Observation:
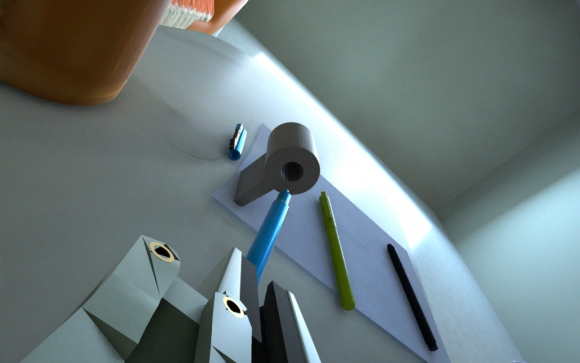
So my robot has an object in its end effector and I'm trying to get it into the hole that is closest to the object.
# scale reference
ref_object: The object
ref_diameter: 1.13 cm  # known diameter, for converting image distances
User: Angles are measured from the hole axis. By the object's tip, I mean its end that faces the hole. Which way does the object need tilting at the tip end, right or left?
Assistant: Left

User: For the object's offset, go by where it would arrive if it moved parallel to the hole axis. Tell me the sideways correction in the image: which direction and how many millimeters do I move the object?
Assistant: Right, 4 mm

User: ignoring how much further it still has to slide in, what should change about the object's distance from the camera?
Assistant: make it closer

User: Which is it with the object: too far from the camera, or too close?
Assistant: Too far from the camera, 9 mm.

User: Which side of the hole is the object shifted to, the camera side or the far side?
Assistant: The far side, 9 mm.

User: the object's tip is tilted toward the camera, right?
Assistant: no

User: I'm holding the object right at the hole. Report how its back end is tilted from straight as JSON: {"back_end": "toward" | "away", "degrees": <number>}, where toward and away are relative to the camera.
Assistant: {"back_end": "toward", "degrees": 6}

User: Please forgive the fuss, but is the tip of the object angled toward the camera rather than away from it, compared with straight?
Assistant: No
